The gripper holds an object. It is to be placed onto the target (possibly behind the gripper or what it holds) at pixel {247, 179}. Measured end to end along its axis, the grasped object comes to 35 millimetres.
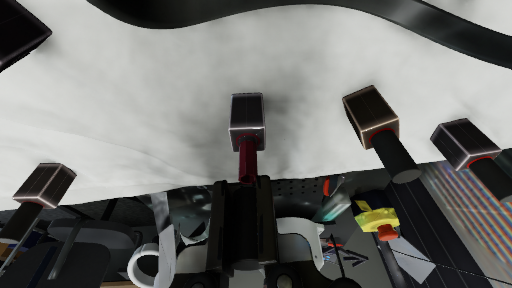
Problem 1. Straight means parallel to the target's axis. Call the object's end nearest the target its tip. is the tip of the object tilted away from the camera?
yes

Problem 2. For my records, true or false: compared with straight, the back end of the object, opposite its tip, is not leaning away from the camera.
True

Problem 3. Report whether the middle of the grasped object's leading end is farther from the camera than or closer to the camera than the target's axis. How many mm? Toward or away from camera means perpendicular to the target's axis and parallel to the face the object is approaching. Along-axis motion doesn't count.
8.4 mm closer

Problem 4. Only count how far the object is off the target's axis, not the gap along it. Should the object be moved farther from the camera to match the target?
Yes

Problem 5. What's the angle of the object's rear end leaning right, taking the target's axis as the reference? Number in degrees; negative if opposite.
0.0

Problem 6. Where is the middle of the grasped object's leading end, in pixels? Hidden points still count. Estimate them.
(247, 194)

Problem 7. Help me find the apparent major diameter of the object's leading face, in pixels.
30

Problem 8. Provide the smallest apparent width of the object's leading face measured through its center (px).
16

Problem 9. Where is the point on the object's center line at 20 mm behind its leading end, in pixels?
(248, 231)

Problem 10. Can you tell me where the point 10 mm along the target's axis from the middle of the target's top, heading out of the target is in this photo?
(248, 193)

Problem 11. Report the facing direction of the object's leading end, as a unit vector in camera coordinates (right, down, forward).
[-0.04, -0.70, 0.71]

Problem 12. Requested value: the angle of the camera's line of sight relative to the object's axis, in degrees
59.0

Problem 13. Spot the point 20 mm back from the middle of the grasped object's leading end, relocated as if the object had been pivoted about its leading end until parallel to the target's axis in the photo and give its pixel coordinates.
(248, 232)

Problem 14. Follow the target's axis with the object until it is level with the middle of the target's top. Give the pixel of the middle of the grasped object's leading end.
(247, 171)

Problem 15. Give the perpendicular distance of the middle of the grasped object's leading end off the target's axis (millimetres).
8.4
